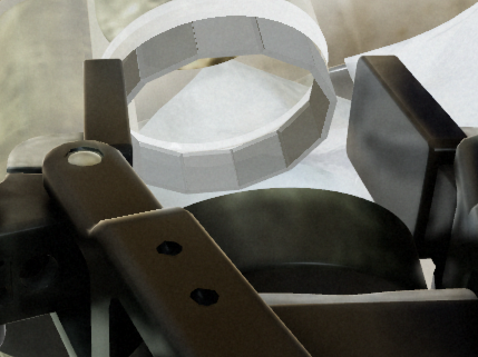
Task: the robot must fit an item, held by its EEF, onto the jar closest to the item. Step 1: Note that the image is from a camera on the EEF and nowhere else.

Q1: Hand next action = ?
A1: Tilt the item's rear end 4° right, pivoting on its leading end. Move the item 0.9 mm left and 1.8 mm away from the camera. Then push it straight on.
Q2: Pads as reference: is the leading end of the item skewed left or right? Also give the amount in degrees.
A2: 0°
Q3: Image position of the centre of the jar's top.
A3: x=221, y=129
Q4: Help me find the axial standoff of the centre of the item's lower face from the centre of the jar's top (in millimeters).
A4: 33.0 mm
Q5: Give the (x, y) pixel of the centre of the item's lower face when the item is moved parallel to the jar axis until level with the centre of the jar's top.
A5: x=224, y=122
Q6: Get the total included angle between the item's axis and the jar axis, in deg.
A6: 4°
